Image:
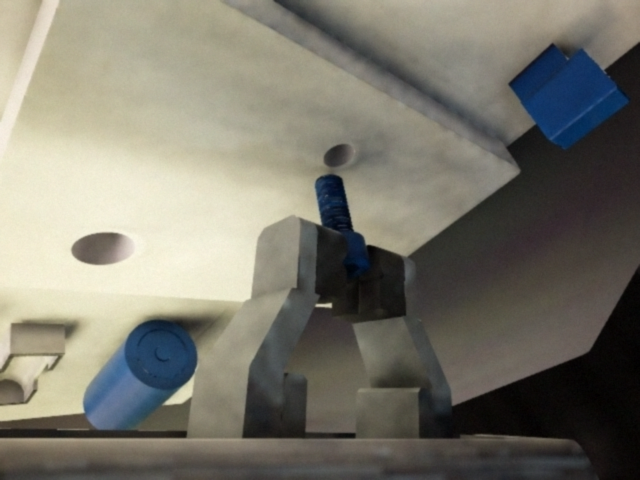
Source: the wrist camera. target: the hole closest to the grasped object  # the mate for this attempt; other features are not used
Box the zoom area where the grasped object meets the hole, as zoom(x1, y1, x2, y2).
zoom(250, 120, 400, 270)
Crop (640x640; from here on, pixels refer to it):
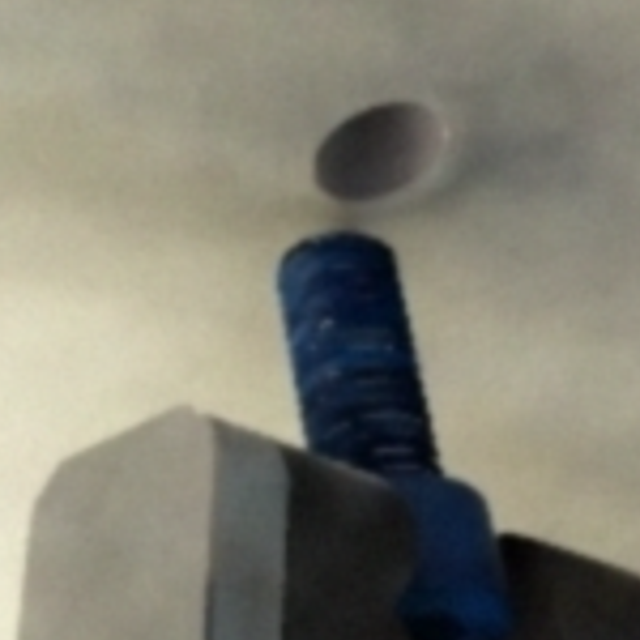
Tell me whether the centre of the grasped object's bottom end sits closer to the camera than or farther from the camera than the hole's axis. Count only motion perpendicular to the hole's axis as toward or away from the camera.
Farther
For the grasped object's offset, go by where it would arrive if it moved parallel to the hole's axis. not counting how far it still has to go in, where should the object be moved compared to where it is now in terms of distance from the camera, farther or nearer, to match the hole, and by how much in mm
nearer, 2.2 mm
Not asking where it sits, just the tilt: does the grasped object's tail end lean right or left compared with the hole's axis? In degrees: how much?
Left, 8.5°
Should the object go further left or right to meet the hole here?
right
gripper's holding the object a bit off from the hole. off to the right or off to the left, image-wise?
to the left
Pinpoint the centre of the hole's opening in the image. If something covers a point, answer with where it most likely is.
[380, 154]
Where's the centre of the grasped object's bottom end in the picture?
[334, 264]
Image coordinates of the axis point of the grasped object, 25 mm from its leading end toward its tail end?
[400, 596]
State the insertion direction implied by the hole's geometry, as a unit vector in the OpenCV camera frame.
[-0.29, -0.82, 0.49]
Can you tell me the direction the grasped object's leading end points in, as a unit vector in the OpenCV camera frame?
[-0.15, -0.85, 0.50]
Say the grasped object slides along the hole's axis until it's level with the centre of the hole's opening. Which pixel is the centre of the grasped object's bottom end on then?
[311, 206]
